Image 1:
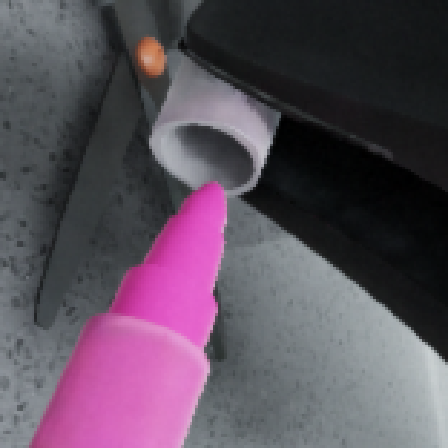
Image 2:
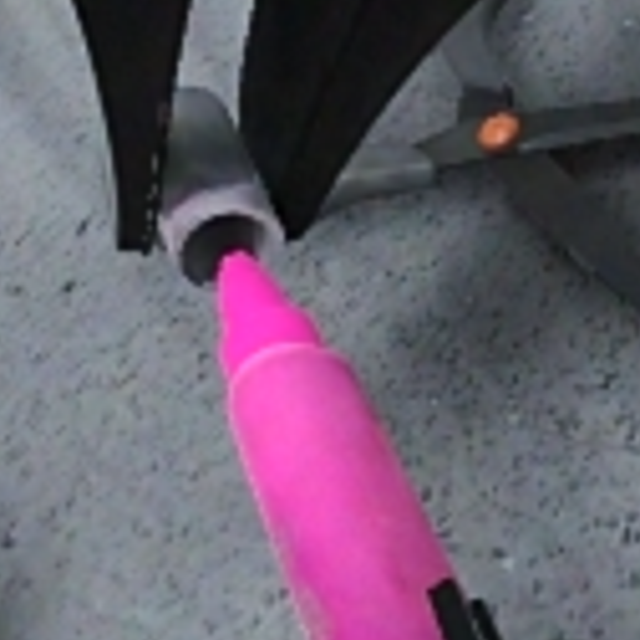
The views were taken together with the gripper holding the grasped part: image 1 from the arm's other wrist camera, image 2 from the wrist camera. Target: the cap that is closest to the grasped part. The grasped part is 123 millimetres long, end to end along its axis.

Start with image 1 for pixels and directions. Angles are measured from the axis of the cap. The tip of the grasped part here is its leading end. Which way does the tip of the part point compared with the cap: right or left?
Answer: Right
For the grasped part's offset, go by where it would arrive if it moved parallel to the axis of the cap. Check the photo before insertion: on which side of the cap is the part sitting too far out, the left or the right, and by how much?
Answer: The right, 2.2 mm
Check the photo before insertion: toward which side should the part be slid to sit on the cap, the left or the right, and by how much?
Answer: The left, 2.2 mm
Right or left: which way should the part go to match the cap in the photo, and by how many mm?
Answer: Left, 2.2 mm
